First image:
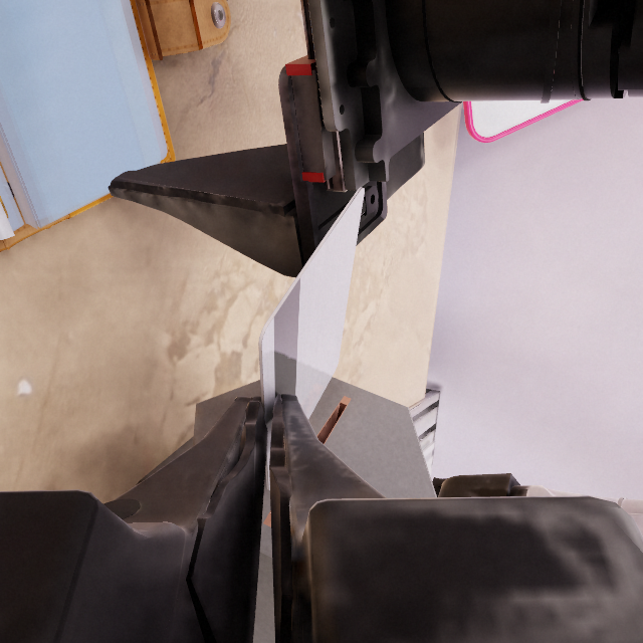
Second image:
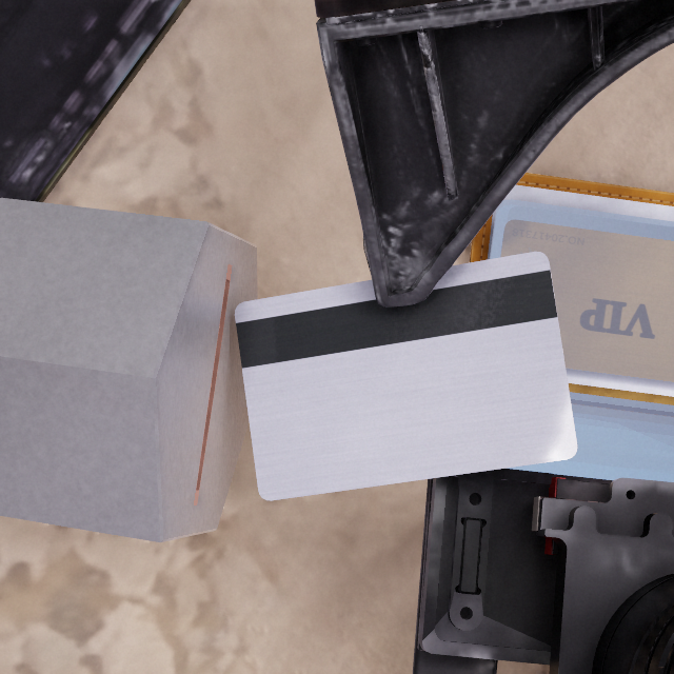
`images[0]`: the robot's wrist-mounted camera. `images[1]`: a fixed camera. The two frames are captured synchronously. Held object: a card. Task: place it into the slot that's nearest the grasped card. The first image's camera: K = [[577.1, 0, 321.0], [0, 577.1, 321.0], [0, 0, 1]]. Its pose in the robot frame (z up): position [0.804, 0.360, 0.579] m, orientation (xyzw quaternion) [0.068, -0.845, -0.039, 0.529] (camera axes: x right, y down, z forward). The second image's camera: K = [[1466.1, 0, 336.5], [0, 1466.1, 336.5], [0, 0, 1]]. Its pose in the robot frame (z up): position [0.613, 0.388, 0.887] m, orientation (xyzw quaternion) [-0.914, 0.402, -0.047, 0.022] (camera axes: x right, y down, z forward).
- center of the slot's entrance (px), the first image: (312, 453)
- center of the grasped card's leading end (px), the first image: (305, 424)
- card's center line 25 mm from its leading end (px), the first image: (307, 387)
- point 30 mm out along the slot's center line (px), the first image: (324, 391)
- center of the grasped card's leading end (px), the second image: (246, 402)
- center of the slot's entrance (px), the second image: (213, 384)
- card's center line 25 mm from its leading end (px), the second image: (335, 388)
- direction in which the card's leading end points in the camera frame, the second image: [-0.96, 0.16, 0.24]
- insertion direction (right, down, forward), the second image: [-0.97, -0.13, 0.22]
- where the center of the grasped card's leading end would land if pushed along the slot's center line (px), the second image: (217, 398)
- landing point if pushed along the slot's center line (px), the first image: (302, 440)
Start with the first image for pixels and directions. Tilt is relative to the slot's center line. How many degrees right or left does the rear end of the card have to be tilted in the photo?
2.5° right.
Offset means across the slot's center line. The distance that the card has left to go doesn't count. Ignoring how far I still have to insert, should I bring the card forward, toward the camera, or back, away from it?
I should bring it forward.
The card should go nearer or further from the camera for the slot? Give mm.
Nearer, 5 mm.
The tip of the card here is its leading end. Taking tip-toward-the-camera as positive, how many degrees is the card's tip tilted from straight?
-16.3 degrees
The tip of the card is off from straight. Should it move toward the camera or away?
toward
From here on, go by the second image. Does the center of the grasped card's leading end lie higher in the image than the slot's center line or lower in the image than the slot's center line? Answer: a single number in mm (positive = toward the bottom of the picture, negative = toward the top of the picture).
3
